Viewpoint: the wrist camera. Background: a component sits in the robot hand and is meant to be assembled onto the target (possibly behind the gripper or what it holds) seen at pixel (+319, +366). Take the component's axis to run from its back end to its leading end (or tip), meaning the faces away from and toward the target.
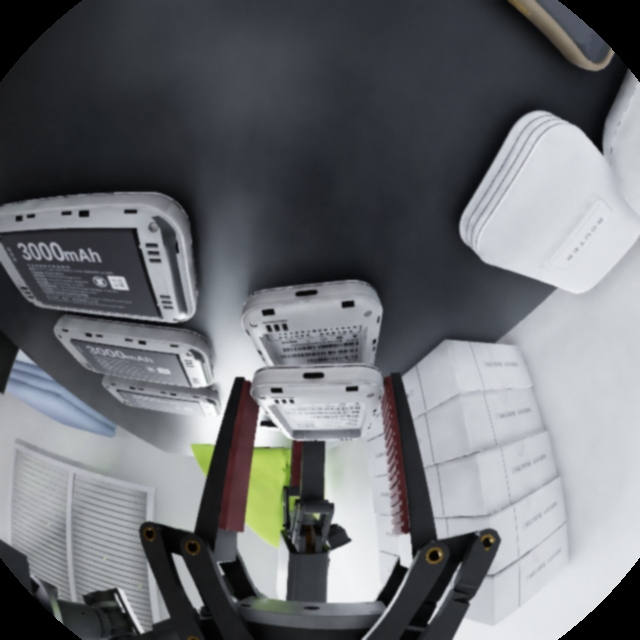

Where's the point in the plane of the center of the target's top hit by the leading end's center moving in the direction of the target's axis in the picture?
[321, 381]

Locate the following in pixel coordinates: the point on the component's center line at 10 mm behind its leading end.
[322, 417]

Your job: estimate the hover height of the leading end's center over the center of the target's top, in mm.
13.6 mm

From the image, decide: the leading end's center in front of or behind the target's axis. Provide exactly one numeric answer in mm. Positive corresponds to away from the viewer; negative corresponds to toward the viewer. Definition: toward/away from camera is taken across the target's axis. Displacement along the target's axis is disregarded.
23.4

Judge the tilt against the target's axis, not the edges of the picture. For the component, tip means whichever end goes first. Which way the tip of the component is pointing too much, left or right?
It points too much to the right.

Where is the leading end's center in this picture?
[322, 402]
